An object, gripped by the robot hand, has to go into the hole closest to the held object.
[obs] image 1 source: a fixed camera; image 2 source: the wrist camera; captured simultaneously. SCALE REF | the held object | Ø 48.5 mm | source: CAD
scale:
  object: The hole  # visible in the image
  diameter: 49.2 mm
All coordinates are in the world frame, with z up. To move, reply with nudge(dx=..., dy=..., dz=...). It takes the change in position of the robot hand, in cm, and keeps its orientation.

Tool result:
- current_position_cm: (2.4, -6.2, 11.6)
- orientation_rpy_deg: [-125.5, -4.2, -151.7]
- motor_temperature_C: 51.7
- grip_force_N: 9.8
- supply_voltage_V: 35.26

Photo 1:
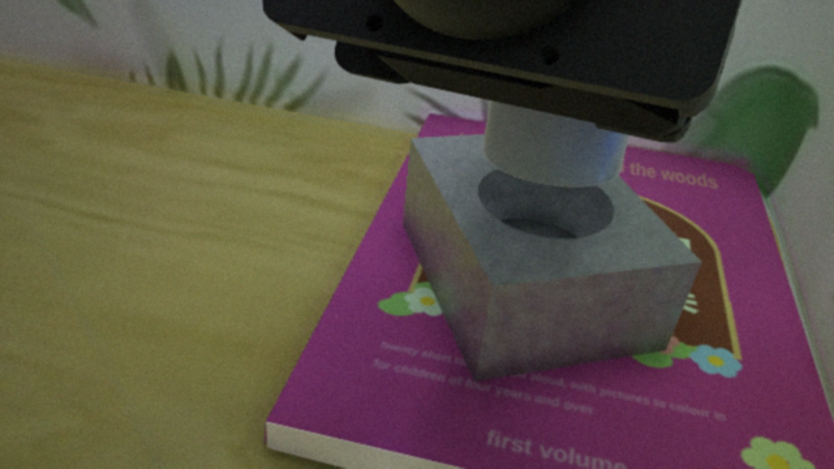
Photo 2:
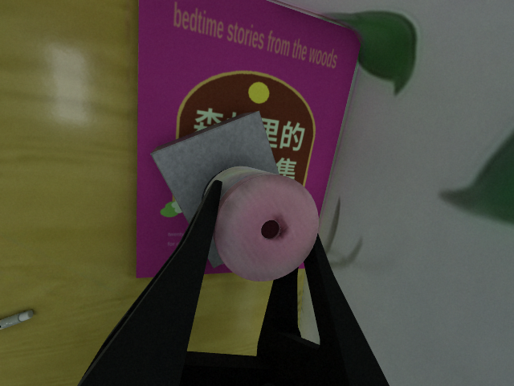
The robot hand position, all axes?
(2.4, -6.2, 11.6)

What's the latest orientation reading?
[-125.5, -4.2, -151.7]
